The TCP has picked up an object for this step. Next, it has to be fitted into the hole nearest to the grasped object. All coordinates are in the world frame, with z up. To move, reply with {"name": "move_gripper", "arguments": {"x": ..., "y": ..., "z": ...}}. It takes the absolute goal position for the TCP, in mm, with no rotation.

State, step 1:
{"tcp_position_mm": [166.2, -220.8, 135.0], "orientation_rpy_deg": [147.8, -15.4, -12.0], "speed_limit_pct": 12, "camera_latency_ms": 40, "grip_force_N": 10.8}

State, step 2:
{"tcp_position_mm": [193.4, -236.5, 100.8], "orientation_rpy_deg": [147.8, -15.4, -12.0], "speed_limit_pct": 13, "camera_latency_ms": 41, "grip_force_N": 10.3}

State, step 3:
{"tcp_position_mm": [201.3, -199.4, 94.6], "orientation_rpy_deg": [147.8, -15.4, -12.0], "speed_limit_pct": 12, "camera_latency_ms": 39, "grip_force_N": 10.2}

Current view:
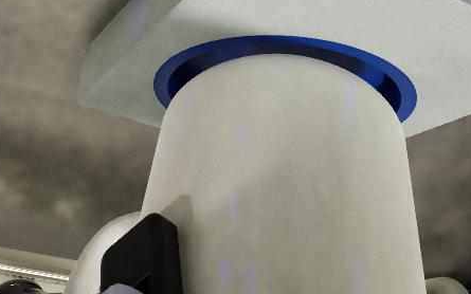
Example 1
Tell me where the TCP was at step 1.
[166.2, -220.8, 135.0]

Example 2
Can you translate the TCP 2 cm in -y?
{"name": "move_gripper", "arguments": {"x": 201.3, "y": -219.4, "z": 94.6}}
